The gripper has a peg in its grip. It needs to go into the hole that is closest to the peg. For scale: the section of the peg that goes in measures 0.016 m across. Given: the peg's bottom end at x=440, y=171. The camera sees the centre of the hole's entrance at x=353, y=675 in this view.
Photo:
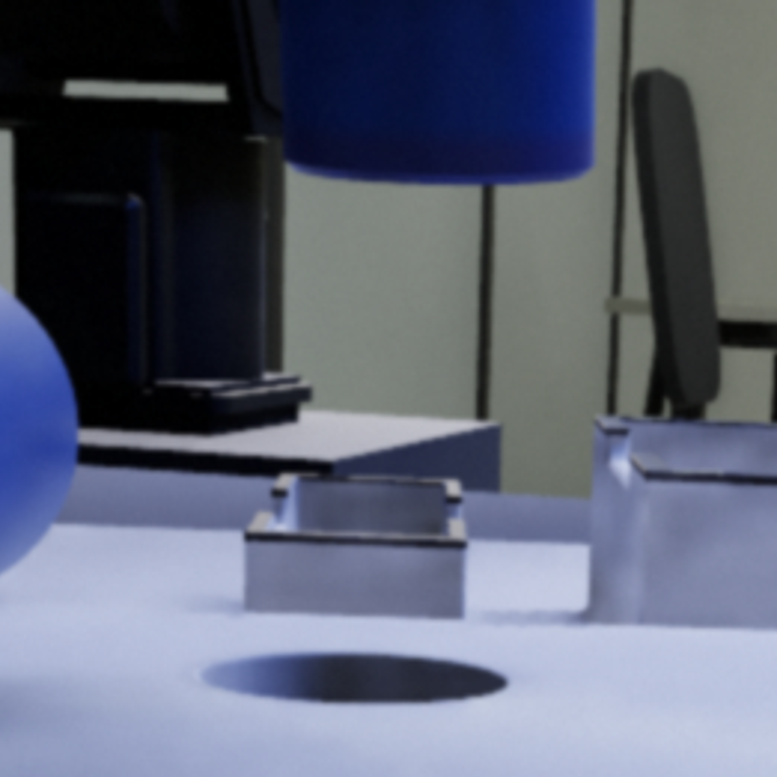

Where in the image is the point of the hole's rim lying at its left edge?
x=198, y=671
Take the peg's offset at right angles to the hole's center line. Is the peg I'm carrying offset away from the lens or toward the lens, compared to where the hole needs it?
It's offset toward the lens.
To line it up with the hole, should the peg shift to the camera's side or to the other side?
the other side
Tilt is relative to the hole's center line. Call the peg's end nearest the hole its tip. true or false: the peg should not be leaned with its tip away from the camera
true
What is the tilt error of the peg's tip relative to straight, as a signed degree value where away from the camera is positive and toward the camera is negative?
+6°
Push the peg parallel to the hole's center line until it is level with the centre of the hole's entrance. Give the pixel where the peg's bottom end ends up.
x=427, y=689
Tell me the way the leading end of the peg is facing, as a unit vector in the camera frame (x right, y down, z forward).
[-0.03, 0.94, 0.34]
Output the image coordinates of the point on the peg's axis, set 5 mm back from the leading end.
x=439, y=70
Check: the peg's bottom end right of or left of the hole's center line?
Right
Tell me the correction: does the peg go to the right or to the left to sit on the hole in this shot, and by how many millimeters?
To the left, 4.0 millimeters
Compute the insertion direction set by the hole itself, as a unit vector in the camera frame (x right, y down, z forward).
[-0.05, 0.97, 0.23]
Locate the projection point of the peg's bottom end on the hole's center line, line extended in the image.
x=362, y=168
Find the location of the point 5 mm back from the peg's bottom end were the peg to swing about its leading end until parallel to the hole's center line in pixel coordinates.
x=442, y=70
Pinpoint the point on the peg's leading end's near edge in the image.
x=442, y=186
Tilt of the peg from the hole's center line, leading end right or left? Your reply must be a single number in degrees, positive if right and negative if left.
+2
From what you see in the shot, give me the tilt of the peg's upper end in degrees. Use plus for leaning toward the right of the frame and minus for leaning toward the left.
-2°
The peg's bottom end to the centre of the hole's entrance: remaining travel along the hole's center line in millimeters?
27.2 mm
